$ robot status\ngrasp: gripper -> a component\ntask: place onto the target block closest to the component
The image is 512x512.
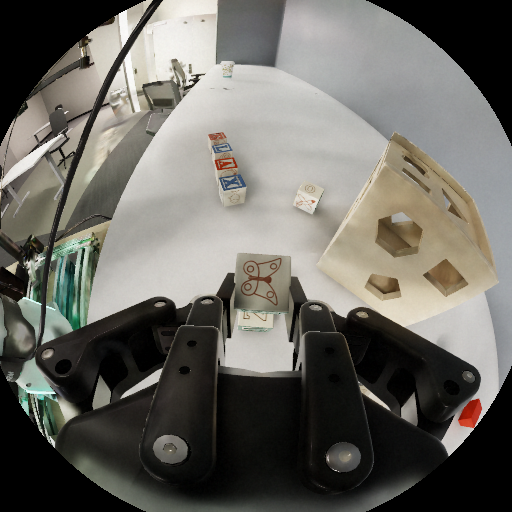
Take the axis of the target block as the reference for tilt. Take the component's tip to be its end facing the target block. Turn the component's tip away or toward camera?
toward

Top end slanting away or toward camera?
toward

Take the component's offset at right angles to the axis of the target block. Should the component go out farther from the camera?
No

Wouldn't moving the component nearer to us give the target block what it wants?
Yes

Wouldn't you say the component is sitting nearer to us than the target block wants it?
No
